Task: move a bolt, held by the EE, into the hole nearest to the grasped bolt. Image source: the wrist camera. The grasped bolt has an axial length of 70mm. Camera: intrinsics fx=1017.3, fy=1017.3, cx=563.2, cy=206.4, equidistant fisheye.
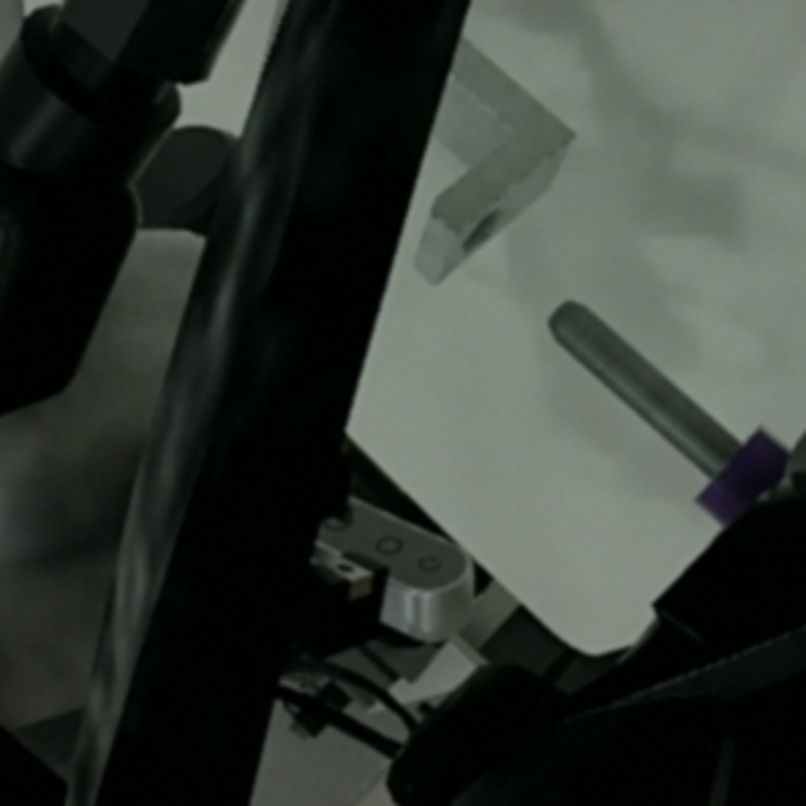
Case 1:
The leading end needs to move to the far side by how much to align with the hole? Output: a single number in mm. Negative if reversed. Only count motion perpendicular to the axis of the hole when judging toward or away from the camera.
-2.8
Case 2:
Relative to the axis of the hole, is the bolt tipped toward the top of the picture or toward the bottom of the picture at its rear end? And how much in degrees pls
0°
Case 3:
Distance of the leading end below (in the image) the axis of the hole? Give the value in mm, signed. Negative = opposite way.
1.8
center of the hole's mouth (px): (483, 229)
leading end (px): (557, 311)
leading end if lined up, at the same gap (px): (563, 302)
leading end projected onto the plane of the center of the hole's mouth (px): (479, 239)
